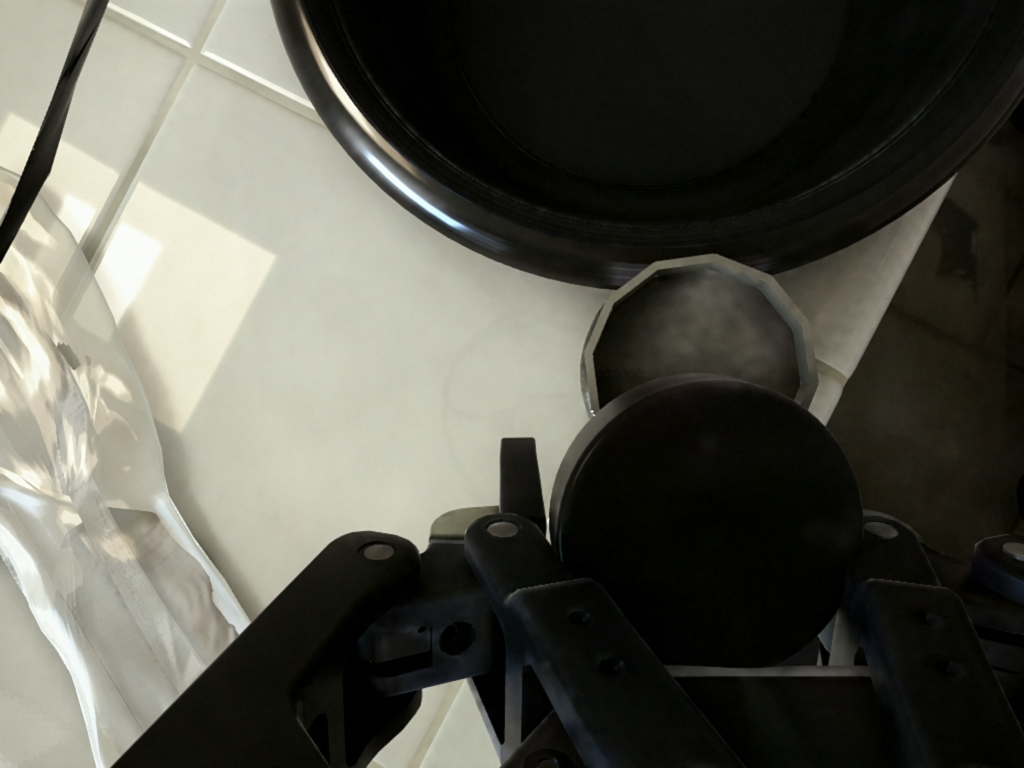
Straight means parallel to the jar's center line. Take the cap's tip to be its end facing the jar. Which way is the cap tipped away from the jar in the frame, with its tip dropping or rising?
rising
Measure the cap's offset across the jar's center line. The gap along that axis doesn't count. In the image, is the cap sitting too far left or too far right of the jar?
Left
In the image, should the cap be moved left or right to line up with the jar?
Right
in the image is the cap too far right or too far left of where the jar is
too far left
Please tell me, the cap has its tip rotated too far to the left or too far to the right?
Too far to the left.
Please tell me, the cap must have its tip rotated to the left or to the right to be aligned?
To the right.
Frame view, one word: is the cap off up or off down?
down
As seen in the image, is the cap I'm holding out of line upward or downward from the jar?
downward
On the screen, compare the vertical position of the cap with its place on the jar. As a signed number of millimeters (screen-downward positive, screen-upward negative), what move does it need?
-23.7 mm
